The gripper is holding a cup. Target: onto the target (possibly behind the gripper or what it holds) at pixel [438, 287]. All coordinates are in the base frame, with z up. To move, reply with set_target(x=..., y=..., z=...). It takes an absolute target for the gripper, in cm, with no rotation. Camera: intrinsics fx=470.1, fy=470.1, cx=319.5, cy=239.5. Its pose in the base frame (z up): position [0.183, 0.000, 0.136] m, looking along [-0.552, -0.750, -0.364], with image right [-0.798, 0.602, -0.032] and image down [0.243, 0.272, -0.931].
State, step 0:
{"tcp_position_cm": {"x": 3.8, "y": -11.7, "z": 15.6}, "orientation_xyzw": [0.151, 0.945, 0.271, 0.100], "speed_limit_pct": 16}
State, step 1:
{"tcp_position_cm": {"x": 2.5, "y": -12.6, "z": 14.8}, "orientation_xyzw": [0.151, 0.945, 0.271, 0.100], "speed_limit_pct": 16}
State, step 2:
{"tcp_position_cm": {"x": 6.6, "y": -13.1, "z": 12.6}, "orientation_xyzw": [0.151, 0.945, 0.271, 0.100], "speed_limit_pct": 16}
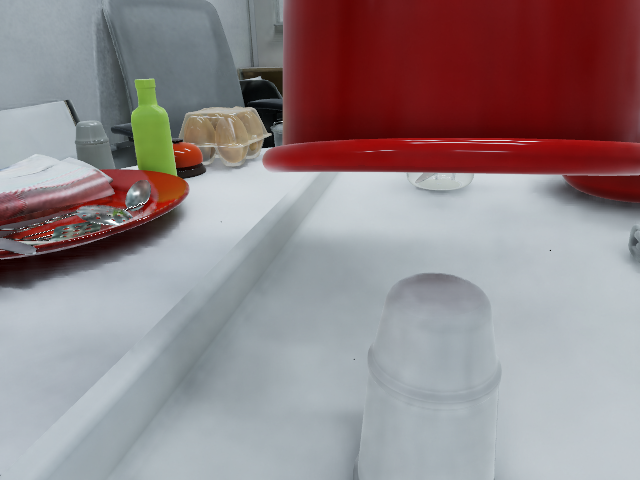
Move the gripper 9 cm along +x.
set_target(x=15.6, y=-13.1, z=12.6)

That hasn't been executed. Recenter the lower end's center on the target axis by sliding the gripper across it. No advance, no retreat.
set_target(x=6.8, y=-12.9, z=12.6)
